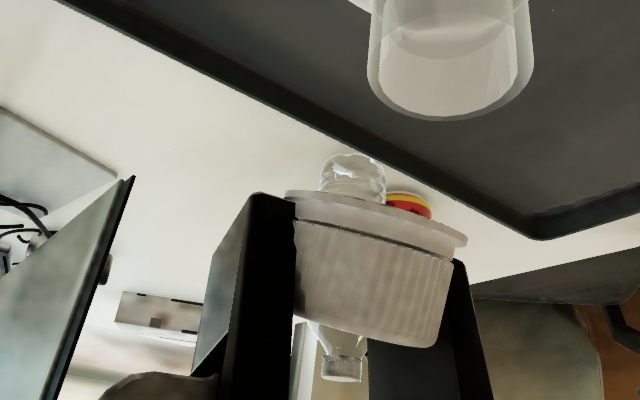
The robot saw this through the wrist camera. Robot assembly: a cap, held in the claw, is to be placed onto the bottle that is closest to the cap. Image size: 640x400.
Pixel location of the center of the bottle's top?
(445, 77)

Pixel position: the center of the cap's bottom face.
(375, 213)

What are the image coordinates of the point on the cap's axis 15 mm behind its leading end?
(349, 313)

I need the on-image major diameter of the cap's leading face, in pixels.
188 px

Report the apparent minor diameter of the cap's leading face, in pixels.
23 px

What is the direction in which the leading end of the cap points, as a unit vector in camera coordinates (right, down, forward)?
[0.26, -0.96, 0.12]

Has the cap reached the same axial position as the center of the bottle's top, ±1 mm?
No

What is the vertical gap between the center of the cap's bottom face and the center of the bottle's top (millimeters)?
24.7 mm

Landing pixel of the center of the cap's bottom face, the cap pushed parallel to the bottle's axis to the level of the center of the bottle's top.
(385, 81)

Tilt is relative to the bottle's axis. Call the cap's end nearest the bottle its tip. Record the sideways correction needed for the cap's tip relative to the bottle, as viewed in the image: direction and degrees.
Left, 11°

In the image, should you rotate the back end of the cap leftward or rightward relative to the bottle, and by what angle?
Rightward, 11°

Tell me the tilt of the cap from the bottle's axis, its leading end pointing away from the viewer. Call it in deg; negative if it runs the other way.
-18

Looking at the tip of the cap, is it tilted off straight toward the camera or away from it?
Toward

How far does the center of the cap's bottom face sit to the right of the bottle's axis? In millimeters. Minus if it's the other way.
-9.9

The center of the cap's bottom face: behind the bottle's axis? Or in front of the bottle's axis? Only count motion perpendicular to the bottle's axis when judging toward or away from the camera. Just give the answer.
Behind
